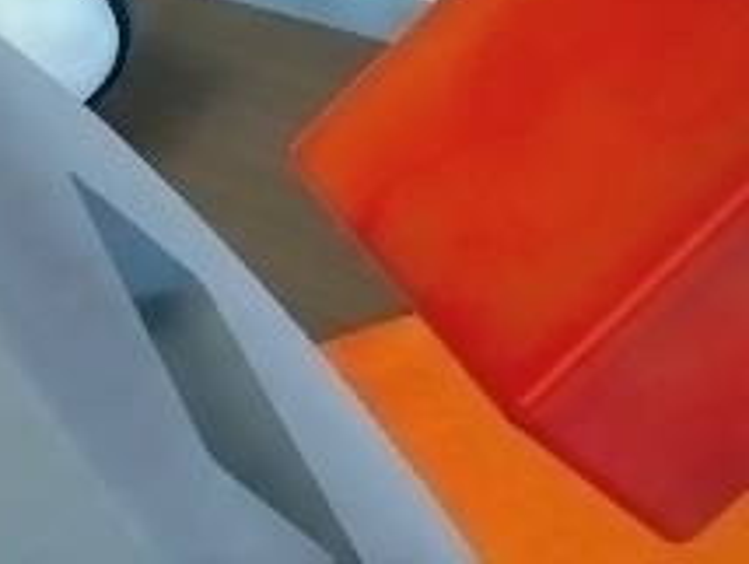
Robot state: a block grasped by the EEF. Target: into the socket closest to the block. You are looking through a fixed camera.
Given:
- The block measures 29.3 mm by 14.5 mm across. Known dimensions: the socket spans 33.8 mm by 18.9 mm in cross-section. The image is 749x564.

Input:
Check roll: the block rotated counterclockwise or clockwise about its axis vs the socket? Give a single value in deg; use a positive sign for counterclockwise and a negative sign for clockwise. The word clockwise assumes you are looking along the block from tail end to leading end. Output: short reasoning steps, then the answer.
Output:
Across its leading end, its midline runs from (375, 270) to (531, 390)
Matched to the socket, that would run from (378, 275) to (527, 386)
So it's rolled about 4° clockwise
Answer: -4
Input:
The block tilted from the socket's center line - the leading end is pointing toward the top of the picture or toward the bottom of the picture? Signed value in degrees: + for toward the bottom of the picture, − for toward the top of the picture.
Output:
5
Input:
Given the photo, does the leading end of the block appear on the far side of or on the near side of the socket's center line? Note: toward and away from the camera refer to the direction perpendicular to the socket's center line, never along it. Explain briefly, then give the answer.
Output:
Leading end at (454, 331), socket at (205, 356)
Gap along the axis ≈ 18.4 mm
Pushed straight in, it lands at (235, 502)
Its miss has a component of 67.2 px to the near side
Scale that way ≈ 3.33 px/mm
Offset = 67.2 / 3.33 = 20.2 mm
Answer: near side
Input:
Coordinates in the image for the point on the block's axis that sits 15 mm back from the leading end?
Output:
(626, 164)
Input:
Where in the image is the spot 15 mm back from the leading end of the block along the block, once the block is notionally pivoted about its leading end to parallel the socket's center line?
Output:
(646, 181)
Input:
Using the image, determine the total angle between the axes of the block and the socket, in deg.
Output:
5°
